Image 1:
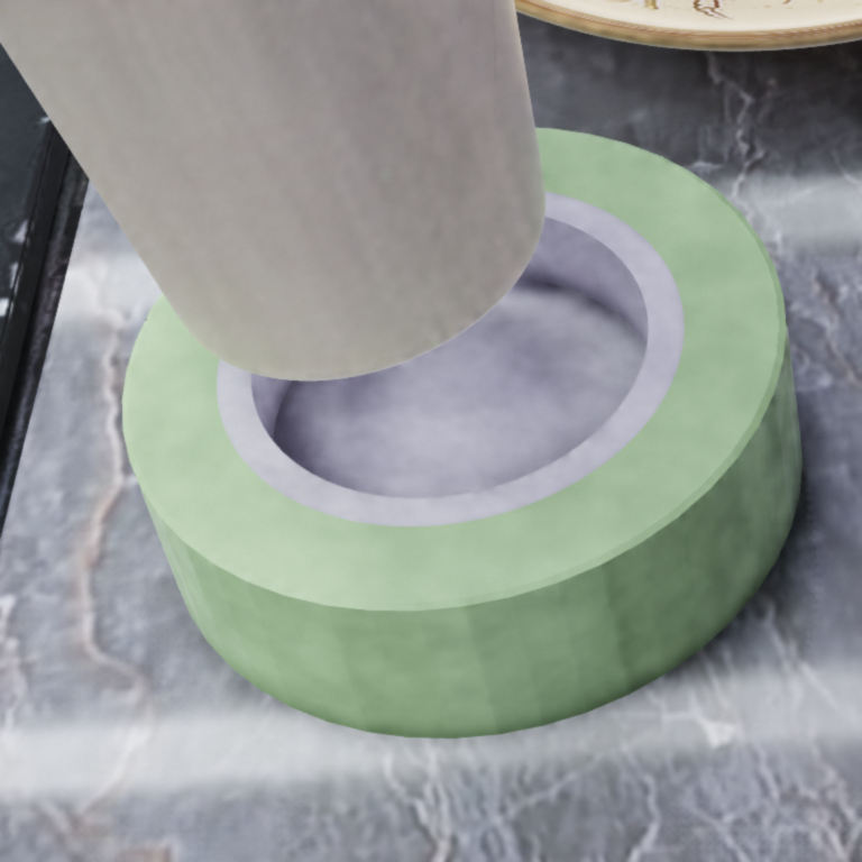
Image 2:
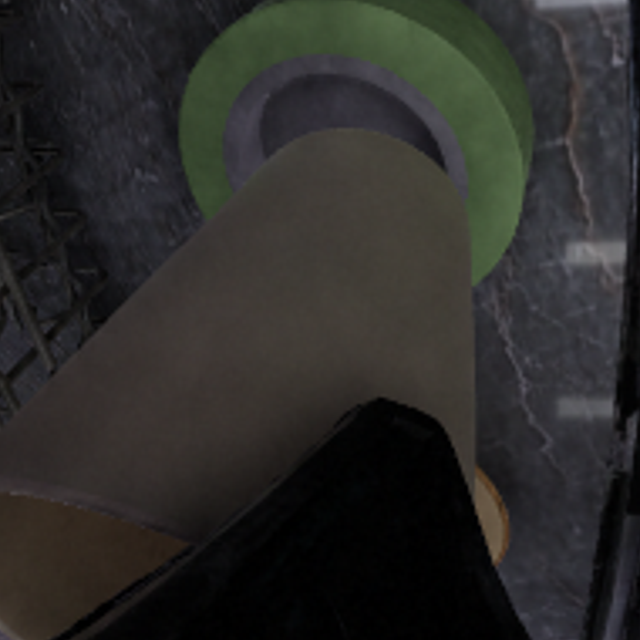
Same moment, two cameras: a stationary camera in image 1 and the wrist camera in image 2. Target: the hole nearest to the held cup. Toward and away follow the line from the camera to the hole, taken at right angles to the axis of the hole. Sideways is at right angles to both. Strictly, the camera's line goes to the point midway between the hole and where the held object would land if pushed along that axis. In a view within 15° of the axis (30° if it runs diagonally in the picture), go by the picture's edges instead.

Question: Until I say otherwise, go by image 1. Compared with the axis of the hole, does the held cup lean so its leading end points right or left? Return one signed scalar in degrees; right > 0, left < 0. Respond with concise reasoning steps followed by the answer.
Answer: Leading end at [361, 249]
30 mm back along its center line: [306, 104]
If it were straight, that would be at [322, 103]
The difference has a component of 15.8 px left
At about 6.69 px/mm, that's 15.8 / 6.69 = 2.4 mm
Its tail end leans asin(2.4 / 30) = 5° that way, so its leading end points right
Answer: 5
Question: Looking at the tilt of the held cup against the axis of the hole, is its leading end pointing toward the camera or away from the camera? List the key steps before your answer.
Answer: Leading end at [361, 249]
30 mm back along its center line: [306, 104]
If it were straight, that would be at [322, 103]
The difference has a component of 3.5 px away from the camera
At about 4.17 px/mm, that's 3.5 / 4.17 = 0.8 mm
Its tail end leans asin(0.8 / 30) = 2° that way, so its leading end points toward the camera
Answer: Toward
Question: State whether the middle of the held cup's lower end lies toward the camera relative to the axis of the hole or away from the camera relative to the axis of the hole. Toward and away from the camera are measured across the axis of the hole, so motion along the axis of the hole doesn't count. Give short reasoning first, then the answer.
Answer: Image 1: leading end at [361, 249], hole at [447, 346]
Image 2: leading end at [359, 223], hole at [339, 174]
Let g be the gap along the axis, d the offset away from image 1's camera, and s the offset to the right in image 1
s ≈ -9.3 mm
In image 1 it looks 18.1 mm out along the axis: 0.72 g + 0.69 d + 0.01 s = 18.1
In image 2 it looks 11.7 mm across the axis (right is positive): 0.78 d - 0.63 s = 11.7
Solving: g = 18.1 mm, d = 7.5 mm
Answer: Away
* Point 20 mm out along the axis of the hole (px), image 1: [425, 256]
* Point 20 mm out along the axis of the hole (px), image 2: [316, 210]
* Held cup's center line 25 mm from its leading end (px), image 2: [337, 278]
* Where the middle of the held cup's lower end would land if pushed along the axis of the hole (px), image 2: [377, 190]
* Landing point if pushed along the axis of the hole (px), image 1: [383, 329]
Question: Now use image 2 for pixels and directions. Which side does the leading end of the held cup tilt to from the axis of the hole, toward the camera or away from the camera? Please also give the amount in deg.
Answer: Away, 2°
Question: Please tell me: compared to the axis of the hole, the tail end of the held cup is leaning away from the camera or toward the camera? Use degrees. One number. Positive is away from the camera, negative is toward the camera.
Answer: -2
